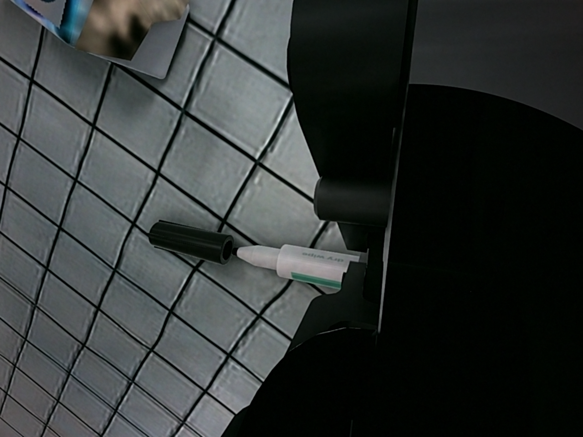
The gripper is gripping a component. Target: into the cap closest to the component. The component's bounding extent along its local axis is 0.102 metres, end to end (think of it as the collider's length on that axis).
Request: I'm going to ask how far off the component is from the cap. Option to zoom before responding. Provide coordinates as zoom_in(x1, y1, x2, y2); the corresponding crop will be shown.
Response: zoom_in(190, 200, 290, 300)
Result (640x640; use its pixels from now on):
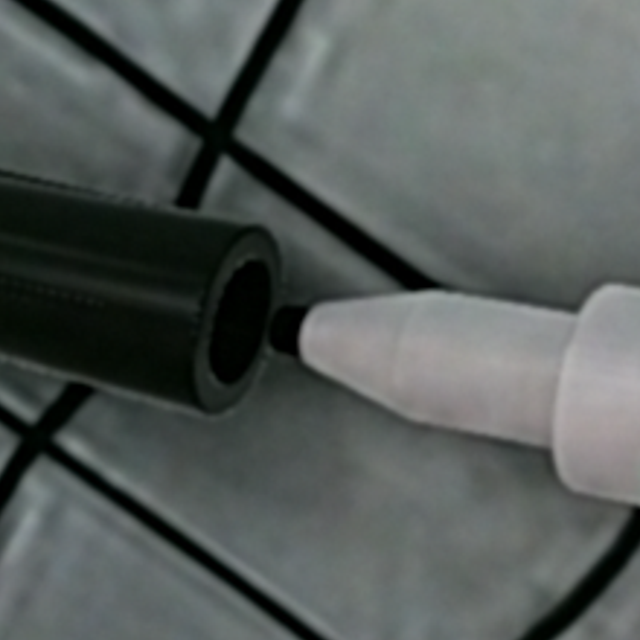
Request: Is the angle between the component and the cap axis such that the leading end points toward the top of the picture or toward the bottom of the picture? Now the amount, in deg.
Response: down, 2°
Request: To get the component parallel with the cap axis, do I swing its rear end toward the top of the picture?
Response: no
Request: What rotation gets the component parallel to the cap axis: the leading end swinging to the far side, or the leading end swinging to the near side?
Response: near side
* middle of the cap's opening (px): (241, 321)
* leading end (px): (281, 327)
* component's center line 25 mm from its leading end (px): (566, 381)
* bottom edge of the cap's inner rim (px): (224, 384)
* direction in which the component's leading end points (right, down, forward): [-0.93, -0.12, 0.36]
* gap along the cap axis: 3.6 mm
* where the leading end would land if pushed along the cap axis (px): (241, 318)
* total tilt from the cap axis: 10°
